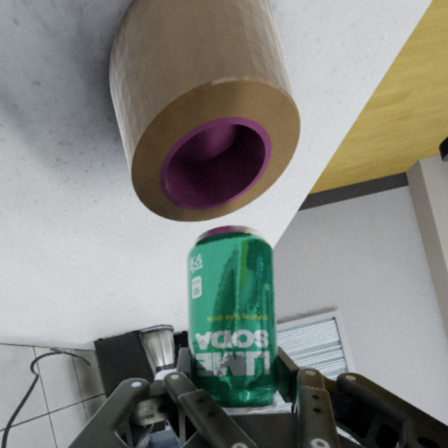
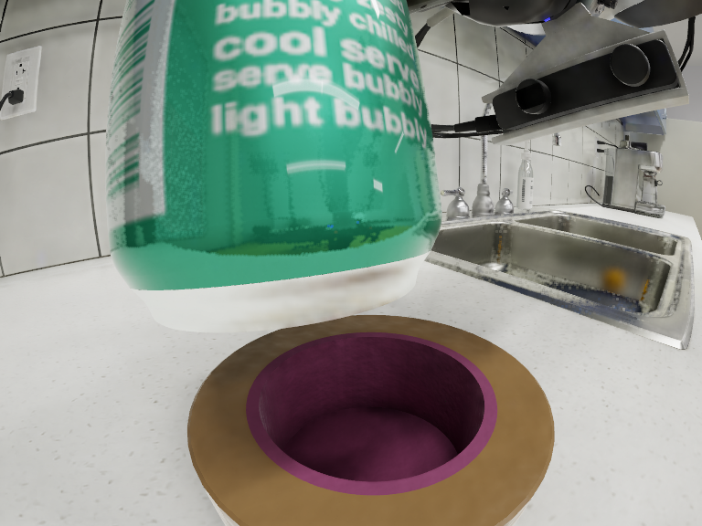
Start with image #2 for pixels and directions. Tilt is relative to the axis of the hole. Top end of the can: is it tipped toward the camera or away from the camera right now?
away
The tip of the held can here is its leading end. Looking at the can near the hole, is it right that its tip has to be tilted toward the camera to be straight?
No
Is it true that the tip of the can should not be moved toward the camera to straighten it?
Yes
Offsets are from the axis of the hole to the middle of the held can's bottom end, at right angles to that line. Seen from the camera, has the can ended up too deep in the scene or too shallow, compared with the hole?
Too shallow
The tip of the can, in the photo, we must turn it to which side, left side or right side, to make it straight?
left
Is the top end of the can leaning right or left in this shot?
Left.
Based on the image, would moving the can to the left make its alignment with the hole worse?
Yes
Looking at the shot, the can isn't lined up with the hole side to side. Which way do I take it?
Right
